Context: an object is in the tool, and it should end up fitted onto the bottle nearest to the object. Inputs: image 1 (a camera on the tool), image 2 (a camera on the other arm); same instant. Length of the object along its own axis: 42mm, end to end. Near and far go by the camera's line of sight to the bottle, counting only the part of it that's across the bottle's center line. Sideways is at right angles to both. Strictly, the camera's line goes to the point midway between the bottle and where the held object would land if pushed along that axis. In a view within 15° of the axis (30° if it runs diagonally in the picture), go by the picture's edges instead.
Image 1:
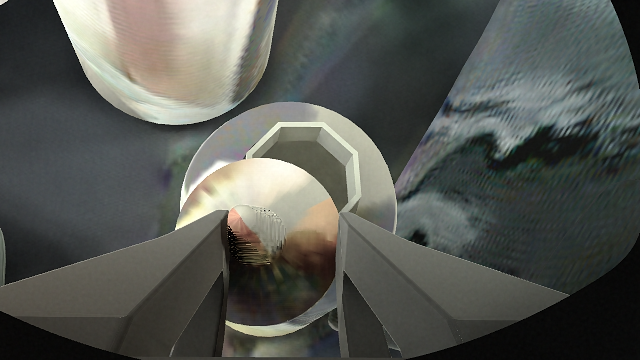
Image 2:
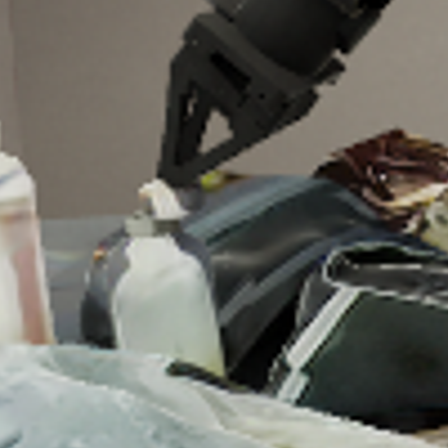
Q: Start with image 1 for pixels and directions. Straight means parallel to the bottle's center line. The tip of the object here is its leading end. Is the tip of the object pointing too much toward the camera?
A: No

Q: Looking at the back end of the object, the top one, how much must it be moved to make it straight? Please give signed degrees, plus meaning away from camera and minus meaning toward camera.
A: +7°

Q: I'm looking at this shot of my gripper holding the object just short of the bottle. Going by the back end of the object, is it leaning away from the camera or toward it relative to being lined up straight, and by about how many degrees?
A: Toward the camera, 7°

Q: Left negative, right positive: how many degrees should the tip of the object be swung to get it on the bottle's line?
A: -8°

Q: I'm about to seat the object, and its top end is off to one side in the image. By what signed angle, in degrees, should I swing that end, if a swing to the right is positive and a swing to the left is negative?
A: 8°

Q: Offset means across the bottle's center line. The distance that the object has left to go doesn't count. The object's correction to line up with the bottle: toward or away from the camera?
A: Away

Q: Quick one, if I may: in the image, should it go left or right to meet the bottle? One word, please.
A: right
